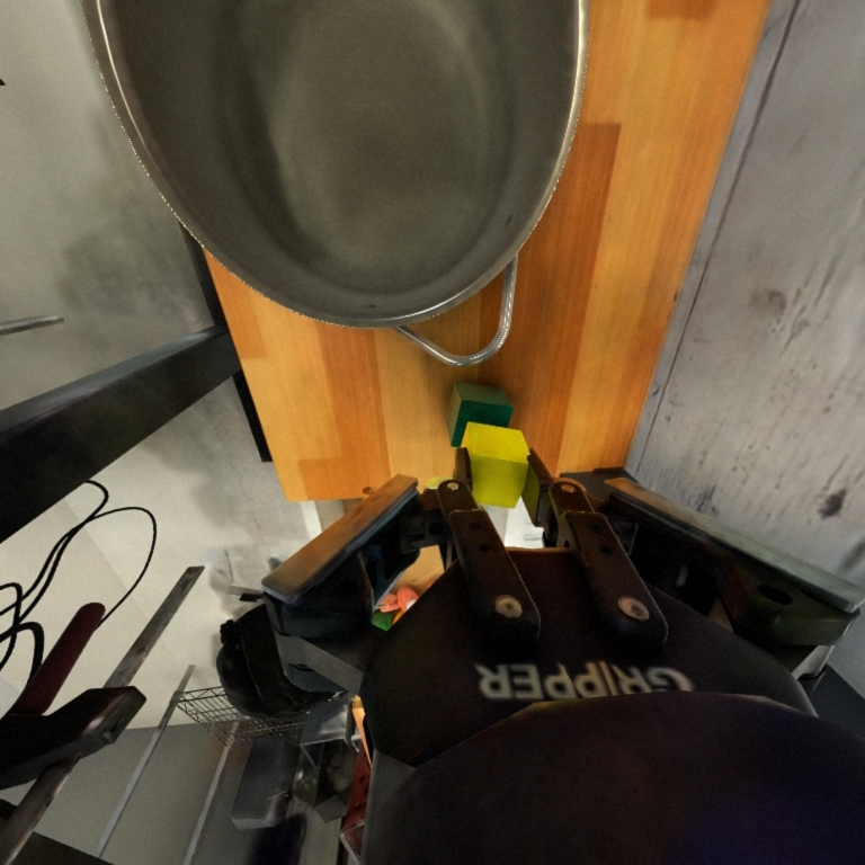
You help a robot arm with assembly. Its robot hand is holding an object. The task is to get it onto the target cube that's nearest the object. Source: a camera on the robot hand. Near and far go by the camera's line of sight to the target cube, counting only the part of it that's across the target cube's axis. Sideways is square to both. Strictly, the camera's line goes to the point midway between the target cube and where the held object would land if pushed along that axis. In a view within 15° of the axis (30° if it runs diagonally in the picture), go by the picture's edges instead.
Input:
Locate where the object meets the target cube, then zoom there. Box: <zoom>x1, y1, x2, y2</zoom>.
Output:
<zoom>400, 340, 560, 500</zoom>
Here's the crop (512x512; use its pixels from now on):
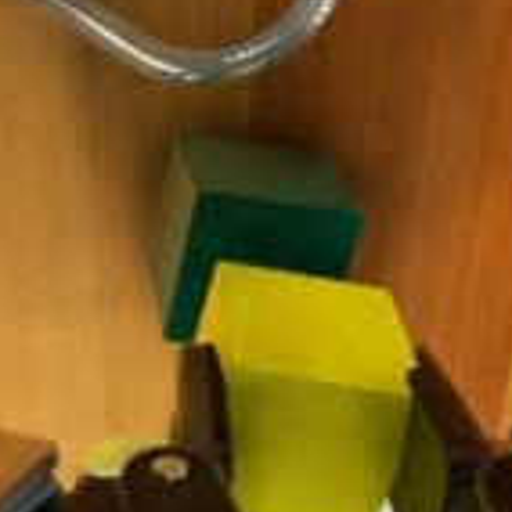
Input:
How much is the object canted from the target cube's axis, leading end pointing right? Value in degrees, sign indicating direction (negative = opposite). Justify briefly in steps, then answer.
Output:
Leading end at [279, 344]
20 mm back along its center line: [295, 419]
If it were straight, that would be at [307, 412]
The difference has a component of 13.6 px left
At about 6.56 px/mm, that's 13.6 / 6.56 = 2.1 mm
Its rear end leans asin(2.1 / 20) = 6° that way, so its leading end points right
=> 6
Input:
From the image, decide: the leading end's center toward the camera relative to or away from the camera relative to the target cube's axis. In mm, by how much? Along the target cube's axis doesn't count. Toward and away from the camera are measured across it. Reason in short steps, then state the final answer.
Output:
Leading end at [279, 344], target cube at [262, 280]
Gap along the axis ≈ 7.6 mm
Pushed straight on, it lands at [270, 321]
Its miss has a component of 41.4 px away from the camera
Scale that way ≈ 4.88 px/mm
Offset = 41.4 / 4.88 = 8.5 mm
=> away, 8.5 mm
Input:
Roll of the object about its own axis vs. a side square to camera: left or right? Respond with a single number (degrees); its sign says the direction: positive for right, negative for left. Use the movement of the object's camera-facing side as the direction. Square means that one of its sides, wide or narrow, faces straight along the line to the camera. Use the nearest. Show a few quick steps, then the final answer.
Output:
Across its leading end, its midline runs from [196, 330] to [361, 358]
Square to the camera, that would run from [196, 361] to [365, 327]
So it's rolled about 25° right
=> 25
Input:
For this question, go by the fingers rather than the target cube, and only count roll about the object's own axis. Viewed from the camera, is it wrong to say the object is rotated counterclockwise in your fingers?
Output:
Yes
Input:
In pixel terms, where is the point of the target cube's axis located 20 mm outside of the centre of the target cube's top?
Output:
[288, 340]
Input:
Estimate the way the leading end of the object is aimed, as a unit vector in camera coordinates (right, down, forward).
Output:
[0.02, -0.54, 0.84]
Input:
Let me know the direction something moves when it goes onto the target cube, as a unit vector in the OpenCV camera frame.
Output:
[-0.07, -0.48, 0.87]
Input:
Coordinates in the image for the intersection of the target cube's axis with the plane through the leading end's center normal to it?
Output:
[271, 301]
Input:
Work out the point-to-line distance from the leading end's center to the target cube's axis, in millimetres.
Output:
8.6 mm
